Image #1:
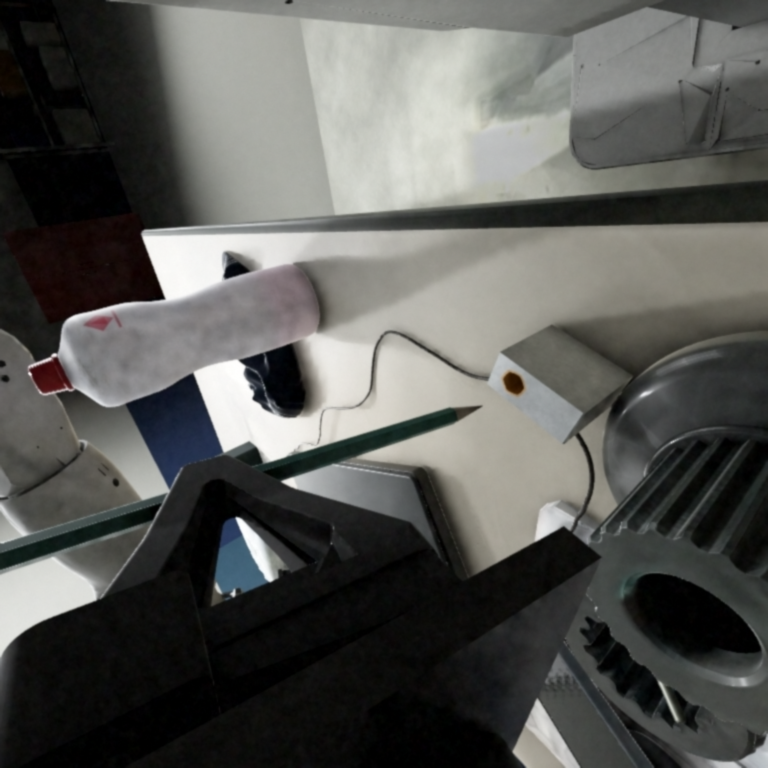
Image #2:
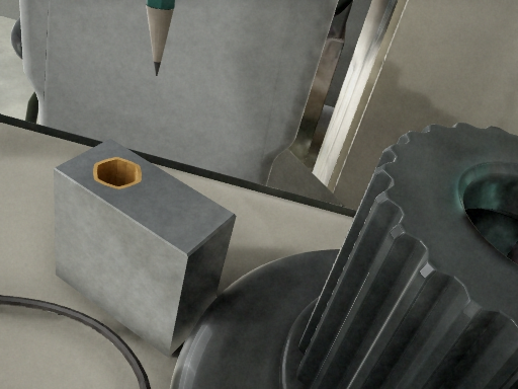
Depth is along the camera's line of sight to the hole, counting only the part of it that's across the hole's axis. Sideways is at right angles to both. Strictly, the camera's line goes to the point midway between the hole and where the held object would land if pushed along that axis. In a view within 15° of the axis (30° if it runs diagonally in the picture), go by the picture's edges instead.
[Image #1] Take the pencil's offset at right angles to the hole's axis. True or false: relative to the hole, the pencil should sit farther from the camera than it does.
True
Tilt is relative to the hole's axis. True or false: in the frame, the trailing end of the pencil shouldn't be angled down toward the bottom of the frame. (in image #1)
False
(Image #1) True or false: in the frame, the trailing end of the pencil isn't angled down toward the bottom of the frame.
True
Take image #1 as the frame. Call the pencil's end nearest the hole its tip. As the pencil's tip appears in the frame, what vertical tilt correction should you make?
Tip tilted up
